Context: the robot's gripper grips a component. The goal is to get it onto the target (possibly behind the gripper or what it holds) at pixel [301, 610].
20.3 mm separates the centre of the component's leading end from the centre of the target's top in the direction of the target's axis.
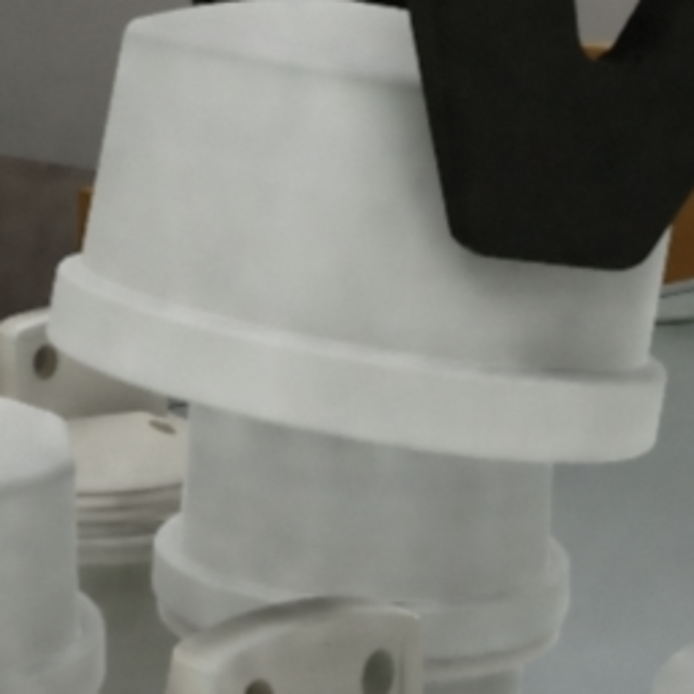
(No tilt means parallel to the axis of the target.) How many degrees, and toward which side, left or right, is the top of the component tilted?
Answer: 8 degrees, right
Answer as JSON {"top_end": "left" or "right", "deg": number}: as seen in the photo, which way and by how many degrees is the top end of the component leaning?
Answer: {"top_end": "right", "deg": 8}
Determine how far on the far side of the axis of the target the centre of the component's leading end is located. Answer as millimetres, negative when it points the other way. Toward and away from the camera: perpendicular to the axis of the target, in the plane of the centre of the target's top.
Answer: -1
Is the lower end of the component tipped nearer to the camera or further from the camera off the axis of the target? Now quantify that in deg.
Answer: nearer, 4°
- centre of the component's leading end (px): (344, 384)
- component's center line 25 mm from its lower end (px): (400, 87)
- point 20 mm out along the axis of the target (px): (310, 383)
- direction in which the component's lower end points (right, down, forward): [-0.15, 0.97, 0.18]
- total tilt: 9°
